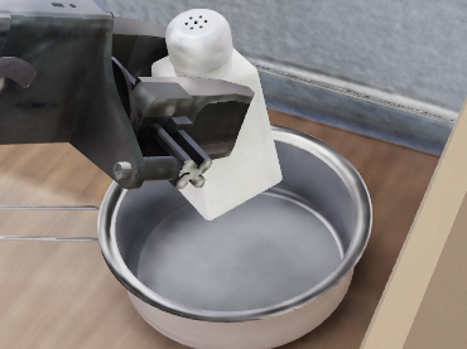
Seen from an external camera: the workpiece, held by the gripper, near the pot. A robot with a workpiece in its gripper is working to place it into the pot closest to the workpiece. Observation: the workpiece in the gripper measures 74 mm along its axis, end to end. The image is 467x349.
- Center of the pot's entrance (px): x=234, y=212
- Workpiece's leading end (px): x=222, y=177
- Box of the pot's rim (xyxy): [107, 128, 361, 311]
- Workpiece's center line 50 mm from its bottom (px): x=205, y=76
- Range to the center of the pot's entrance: 43.6 cm
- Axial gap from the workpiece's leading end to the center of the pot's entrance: 4 mm
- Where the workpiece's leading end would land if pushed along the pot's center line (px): x=222, y=184
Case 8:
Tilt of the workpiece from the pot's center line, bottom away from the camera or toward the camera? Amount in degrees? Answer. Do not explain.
Away, 1°
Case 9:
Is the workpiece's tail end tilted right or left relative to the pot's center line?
Left
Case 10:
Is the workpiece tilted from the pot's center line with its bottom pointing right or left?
Right
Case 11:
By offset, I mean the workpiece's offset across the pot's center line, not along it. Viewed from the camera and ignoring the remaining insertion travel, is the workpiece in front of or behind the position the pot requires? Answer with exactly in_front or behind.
behind
